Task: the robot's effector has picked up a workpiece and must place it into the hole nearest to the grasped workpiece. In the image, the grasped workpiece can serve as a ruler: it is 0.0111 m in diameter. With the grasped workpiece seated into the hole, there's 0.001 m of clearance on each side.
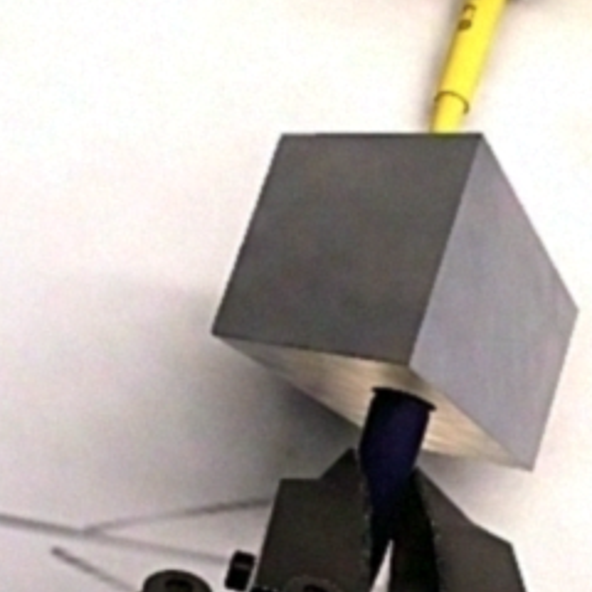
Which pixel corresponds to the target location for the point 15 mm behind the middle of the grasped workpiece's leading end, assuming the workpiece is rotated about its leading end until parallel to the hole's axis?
[377, 481]

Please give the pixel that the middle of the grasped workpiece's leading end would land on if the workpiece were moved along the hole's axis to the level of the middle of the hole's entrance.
[406, 390]

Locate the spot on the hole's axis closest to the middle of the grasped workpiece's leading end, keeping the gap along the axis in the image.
[400, 410]

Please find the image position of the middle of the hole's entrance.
[403, 399]

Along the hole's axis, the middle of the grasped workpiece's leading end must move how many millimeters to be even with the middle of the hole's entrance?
2.4 mm

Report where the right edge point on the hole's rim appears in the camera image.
[436, 409]

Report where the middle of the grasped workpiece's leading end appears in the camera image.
[402, 402]

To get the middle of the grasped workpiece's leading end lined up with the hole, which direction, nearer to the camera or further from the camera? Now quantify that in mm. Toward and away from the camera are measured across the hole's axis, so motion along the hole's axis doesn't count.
further, 7.6 mm

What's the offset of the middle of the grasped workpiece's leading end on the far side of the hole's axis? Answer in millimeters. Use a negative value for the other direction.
-7.6
